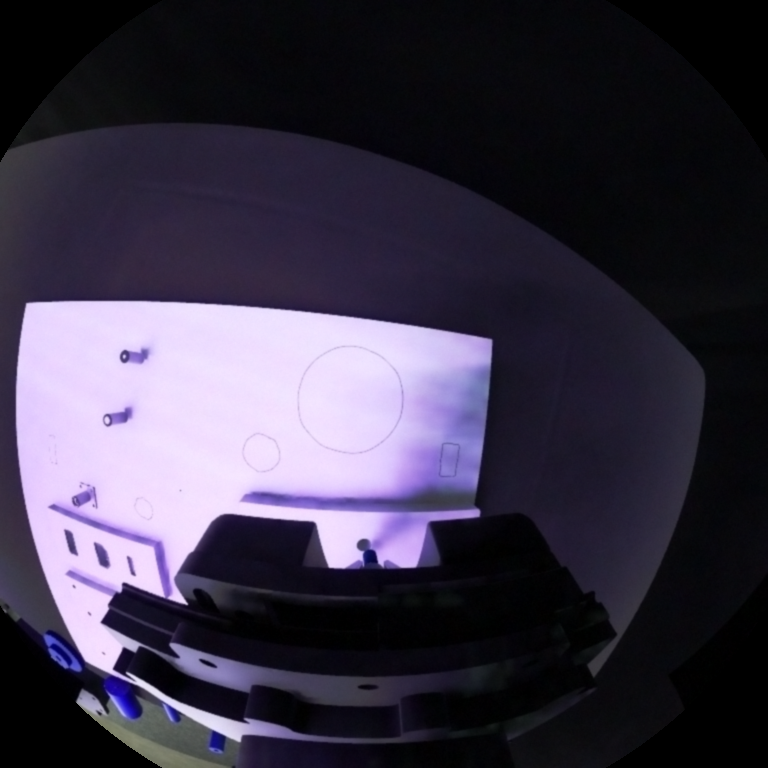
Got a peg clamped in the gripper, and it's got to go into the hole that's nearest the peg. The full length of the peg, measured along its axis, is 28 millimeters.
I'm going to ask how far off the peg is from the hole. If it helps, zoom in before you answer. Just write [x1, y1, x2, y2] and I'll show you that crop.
[320, 500, 420, 600]
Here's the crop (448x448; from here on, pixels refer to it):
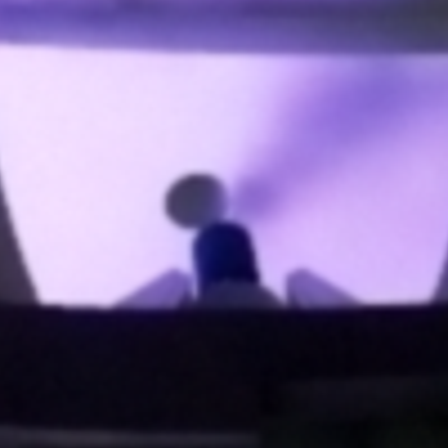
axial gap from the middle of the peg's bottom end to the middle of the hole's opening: 7.0 mm
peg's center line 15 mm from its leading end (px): (231, 301)
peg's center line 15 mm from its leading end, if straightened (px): (241, 305)
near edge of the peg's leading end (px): (214, 219)
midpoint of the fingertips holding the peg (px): (232, 297)
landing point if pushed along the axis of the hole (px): (213, 218)
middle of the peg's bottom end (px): (222, 244)
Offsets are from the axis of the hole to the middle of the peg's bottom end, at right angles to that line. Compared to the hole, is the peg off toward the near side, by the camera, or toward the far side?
Toward the far side, 3.3 mm.
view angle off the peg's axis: 29°
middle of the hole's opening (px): (198, 202)
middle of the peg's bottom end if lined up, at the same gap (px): (206, 227)
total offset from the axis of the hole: 3.5 mm
